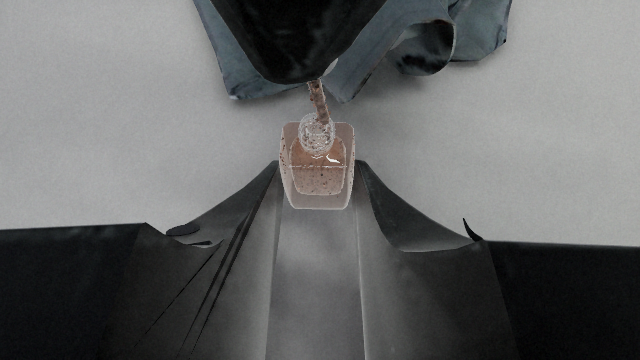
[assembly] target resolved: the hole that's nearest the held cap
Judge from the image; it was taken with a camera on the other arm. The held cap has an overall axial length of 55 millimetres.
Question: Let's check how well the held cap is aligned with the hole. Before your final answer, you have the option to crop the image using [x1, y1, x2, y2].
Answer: [270, 80, 370, 180]
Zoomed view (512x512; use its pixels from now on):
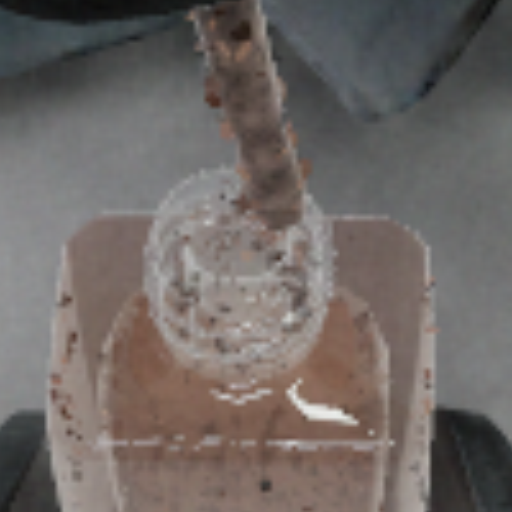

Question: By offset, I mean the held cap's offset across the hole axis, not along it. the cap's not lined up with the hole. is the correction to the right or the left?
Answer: to the left

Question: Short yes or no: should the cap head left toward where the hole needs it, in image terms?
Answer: Yes

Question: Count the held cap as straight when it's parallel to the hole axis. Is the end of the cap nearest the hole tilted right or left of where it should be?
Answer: right

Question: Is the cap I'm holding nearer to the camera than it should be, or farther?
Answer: It's nearer than it should be.

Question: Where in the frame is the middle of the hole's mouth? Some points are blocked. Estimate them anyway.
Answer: x=237, y=232

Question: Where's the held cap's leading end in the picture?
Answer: x=276, y=212

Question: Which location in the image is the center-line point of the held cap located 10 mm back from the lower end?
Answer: x=245, y=102

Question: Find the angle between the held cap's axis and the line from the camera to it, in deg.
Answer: 37.9

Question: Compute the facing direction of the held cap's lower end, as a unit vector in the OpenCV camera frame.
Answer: [0.17, 0.45, 0.88]

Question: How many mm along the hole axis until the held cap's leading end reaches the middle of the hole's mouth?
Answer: 2.8 mm

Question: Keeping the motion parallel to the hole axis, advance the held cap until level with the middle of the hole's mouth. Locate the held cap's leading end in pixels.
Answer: x=275, y=240

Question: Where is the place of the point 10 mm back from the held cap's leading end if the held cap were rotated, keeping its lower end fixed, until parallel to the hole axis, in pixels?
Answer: x=277, y=101

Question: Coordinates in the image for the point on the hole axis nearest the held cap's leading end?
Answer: x=236, y=204
